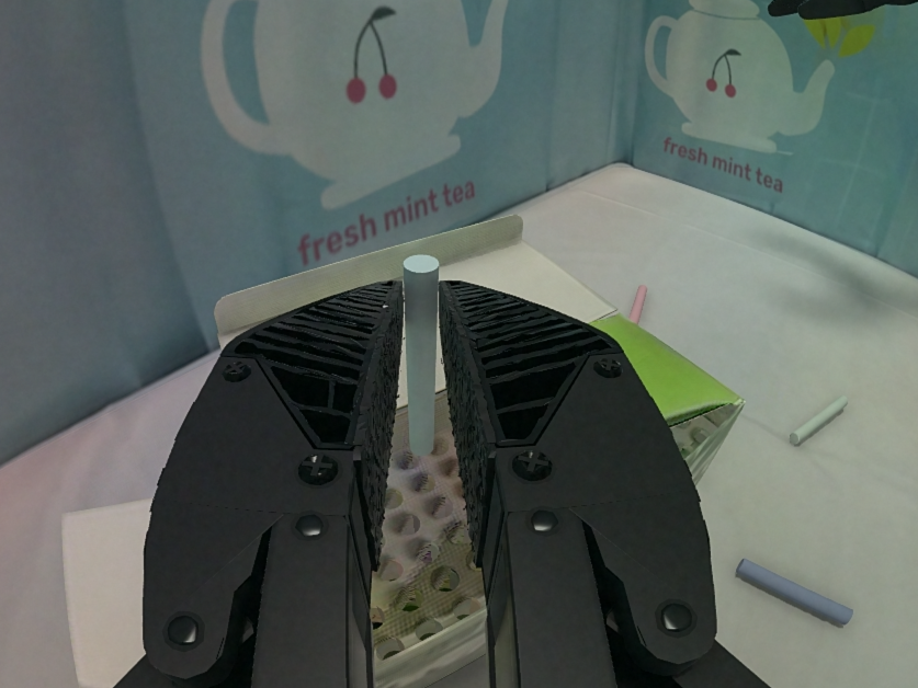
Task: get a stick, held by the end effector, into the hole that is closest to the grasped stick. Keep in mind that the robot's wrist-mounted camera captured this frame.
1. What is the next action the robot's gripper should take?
It's lined up and straight, so guide it straight in.

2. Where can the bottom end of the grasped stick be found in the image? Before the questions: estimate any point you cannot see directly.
(421, 447)

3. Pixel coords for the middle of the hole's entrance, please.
(423, 483)

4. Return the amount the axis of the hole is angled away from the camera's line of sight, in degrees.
33.5

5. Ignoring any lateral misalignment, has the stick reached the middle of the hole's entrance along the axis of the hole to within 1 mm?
No

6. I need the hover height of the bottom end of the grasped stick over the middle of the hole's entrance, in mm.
22

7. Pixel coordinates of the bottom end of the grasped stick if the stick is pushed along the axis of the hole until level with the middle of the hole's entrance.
(423, 483)

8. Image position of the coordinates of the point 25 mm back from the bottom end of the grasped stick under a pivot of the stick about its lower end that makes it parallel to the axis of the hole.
(418, 396)

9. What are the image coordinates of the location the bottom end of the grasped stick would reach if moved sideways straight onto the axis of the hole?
(421, 447)

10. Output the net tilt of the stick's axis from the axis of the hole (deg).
1.7
